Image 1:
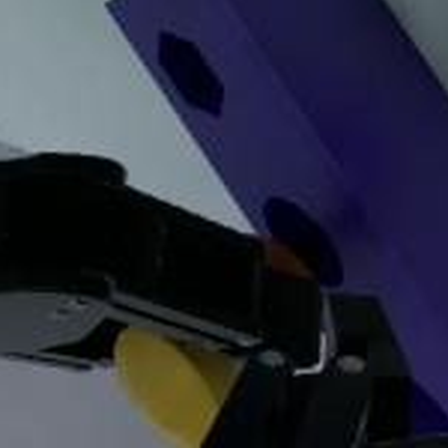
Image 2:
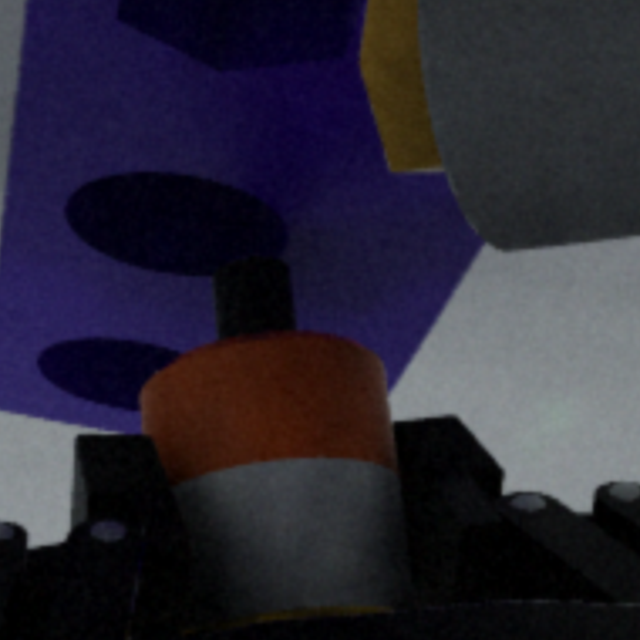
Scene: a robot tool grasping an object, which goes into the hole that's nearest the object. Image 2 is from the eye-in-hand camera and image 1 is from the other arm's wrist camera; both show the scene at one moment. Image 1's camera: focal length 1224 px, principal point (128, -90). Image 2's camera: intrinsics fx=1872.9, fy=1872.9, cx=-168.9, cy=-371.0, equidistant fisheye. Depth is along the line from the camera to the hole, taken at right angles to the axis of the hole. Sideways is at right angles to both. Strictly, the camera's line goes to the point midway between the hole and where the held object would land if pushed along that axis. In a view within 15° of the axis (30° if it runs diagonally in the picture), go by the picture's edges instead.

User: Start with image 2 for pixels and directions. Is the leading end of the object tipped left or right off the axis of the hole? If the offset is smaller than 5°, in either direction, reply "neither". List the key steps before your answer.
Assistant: Leading end at (250, 270)
30 mm back along its center line: (275, 518)
If it were straight, that would be at (210, 517)
The difference has a component of 64.1 px right
At about 9.39 px/mm, that's 64.1 / 9.39 = 6.8 mm
Its rear end leans asin(6.8 / 30) = 13° that way, so its leading end points left
Final answer: left
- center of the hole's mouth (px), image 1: (302, 242)
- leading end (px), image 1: (310, 250)
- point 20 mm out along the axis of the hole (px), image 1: (242, 294)
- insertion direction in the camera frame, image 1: [0.75, -0.48, 0.46]
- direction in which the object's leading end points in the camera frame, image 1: [0.67, -0.38, 0.64]
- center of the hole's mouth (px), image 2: (176, 226)
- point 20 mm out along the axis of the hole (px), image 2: (147, 385)
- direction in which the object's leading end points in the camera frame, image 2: [0.02, -0.70, 0.71]
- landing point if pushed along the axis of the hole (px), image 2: (254, 240)
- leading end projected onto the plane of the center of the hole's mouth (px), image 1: (321, 240)
